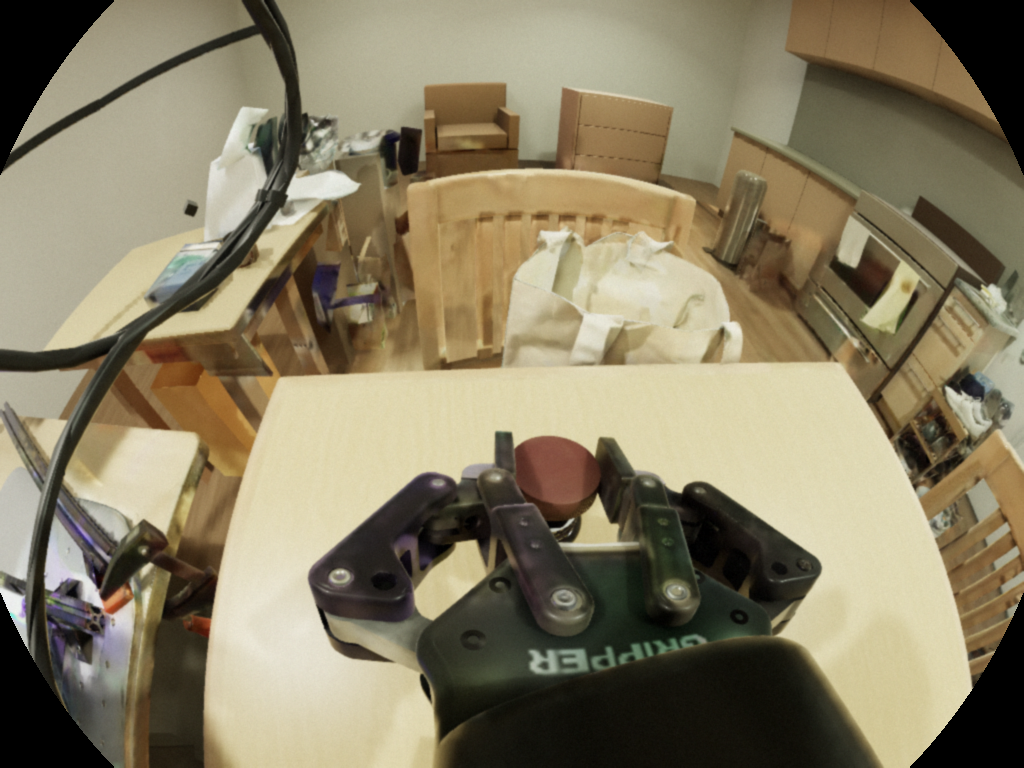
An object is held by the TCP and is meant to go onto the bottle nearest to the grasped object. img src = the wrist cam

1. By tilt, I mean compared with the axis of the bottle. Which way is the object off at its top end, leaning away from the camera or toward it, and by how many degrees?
Away from the camera, 14°
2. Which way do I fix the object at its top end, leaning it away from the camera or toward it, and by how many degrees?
Toward the camera, 14°
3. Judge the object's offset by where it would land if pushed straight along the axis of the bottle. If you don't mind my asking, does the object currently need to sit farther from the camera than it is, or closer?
farther
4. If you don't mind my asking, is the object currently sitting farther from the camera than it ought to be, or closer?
closer
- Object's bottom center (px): (551, 483)
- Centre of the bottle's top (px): (546, 501)
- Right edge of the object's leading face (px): (596, 494)
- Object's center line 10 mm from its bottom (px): (555, 467)
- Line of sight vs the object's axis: 42°
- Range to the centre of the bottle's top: 20.7 cm
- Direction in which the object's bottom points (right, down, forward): [-0.10, 0.82, 0.56]
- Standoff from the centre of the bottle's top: 36.2 mm
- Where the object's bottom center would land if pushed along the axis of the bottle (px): (542, 514)
